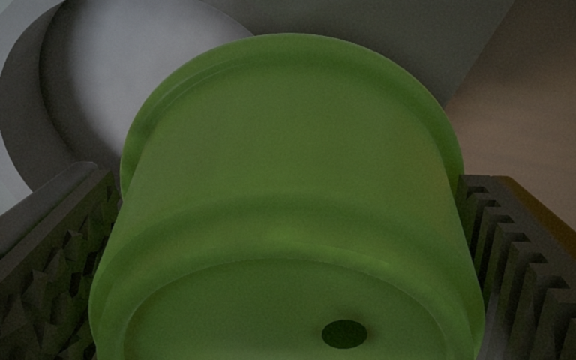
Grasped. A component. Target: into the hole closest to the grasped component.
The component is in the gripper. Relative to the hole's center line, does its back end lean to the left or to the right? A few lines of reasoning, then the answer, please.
Leading end at (291, 194)
20 mm back along its center line: (286, 295)
If it were straight, that would be at (298, 290)
The difference has a component of 10.2 px to the left
At about 8.31 px/mm, that's 10.2 / 8.31 = 1.2 mm
Its back end leans asin(1.2 / 20) = 3° that way, so its leading end points to the right
So: Left

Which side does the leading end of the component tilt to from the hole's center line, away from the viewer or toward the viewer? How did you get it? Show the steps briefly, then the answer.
If it were straight, the component would be seen about 35° from end-on
It's seen about 37° from end-on
Its back end leans 37 - 35 = 2° away from the viewer, so its leading end points toward the viewer
So: Toward
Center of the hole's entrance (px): (154, 141)
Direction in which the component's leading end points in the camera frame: [0.03, -0.57, 0.82]
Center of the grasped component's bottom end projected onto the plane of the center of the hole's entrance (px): (286, 138)
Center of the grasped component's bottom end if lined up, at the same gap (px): (132, 197)
